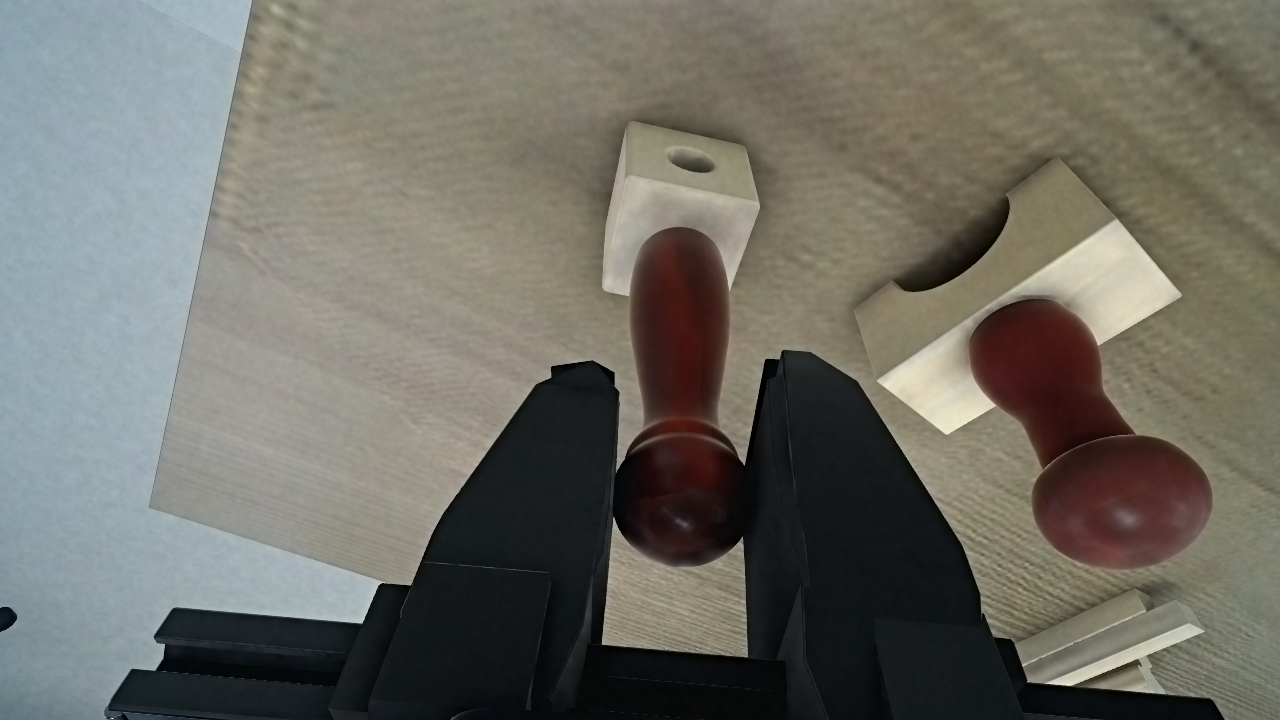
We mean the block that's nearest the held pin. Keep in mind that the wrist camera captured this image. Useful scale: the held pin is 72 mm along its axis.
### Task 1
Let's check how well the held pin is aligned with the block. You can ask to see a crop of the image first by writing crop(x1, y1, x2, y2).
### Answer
crop(460, 40, 910, 490)
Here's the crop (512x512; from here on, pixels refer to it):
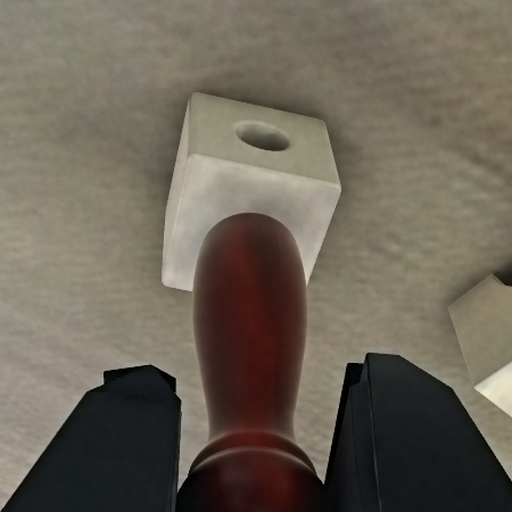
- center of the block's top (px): x=247, y=241
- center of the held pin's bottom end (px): x=248, y=255
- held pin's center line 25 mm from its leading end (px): x=250, y=334
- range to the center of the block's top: 15.3 cm
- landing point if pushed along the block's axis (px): x=248, y=231
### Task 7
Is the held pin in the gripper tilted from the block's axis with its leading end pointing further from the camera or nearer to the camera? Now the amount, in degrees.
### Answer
4° further
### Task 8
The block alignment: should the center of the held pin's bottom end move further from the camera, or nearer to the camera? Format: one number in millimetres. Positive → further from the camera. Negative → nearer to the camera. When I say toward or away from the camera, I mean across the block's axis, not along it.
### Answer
2
